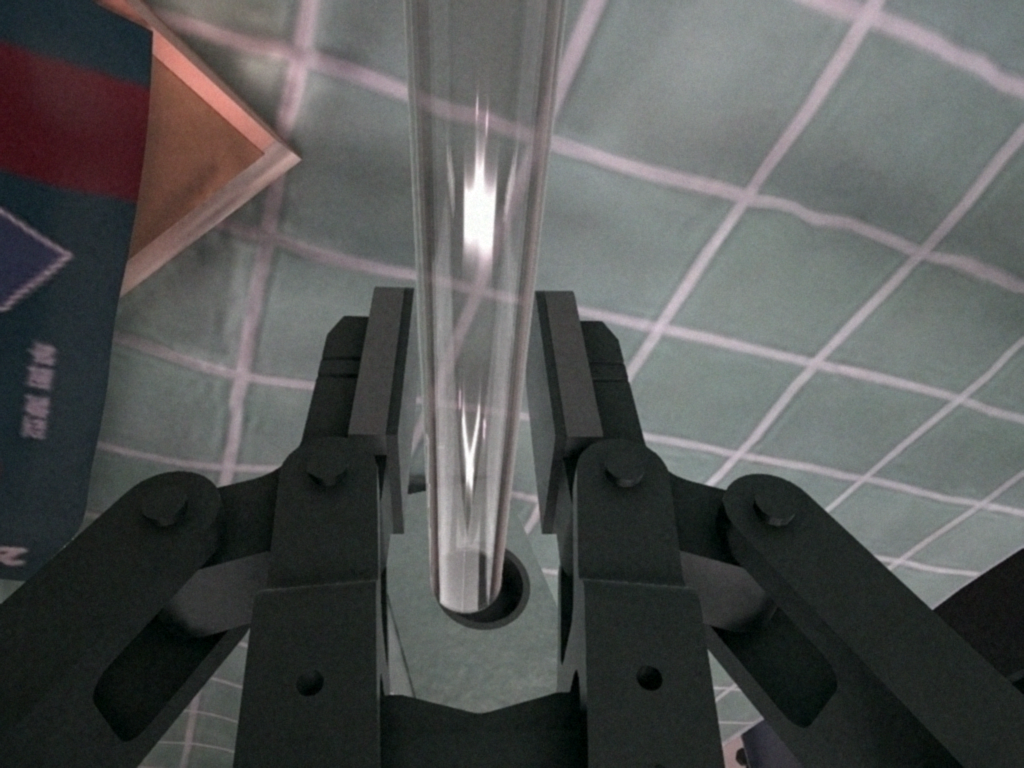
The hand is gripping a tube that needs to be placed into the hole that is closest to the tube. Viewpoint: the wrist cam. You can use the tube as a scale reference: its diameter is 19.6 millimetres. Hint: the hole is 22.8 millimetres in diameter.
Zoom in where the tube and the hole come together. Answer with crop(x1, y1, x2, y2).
crop(310, 360, 610, 660)
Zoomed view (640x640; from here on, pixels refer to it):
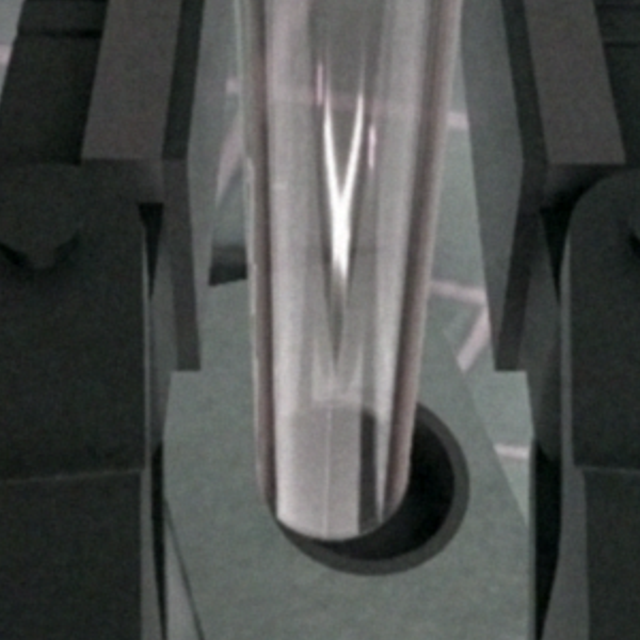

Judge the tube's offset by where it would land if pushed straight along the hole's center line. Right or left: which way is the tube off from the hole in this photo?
It's off to the left.

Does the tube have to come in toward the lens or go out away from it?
out

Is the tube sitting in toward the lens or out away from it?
in

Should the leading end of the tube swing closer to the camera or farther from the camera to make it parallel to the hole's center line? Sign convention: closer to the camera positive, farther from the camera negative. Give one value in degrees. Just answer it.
+5

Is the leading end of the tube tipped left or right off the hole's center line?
Right

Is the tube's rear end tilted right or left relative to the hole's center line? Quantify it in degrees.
5° left

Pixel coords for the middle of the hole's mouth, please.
[367, 477]

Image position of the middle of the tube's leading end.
[332, 469]

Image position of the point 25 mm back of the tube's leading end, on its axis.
[335, 372]

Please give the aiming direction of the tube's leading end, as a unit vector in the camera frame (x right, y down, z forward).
[-0.06, 0.64, 0.76]

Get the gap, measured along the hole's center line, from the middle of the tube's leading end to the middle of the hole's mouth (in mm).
2.7

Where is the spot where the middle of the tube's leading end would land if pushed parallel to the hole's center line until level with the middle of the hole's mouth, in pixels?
[330, 479]
